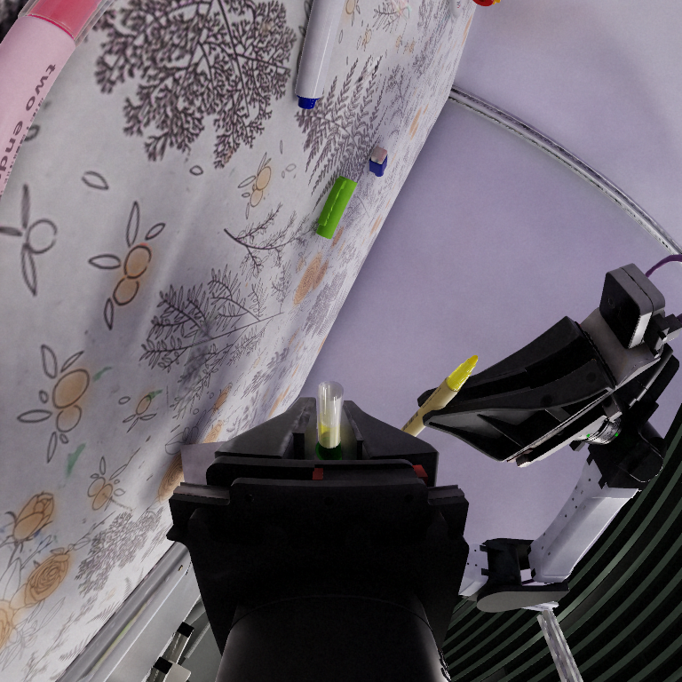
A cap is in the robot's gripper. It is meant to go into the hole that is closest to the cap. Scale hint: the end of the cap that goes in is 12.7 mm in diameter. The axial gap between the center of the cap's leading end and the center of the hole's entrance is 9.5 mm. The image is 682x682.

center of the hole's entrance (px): (330, 450)
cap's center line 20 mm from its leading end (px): (329, 416)
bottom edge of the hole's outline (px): (330, 462)
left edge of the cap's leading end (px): (318, 439)
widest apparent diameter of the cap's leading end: 23 px
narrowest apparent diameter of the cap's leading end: 18 px
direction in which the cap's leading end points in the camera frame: [-0.03, 0.79, 0.62]
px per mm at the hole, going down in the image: 1.6
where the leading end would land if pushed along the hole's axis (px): (325, 445)
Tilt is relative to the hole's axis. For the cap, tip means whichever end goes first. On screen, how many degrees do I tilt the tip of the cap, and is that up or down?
10°, up
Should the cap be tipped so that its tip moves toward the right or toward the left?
Its tip should move toward the left.
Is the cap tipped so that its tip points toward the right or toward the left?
Its tip points toward the right.
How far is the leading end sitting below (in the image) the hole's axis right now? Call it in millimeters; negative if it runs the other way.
-2.7
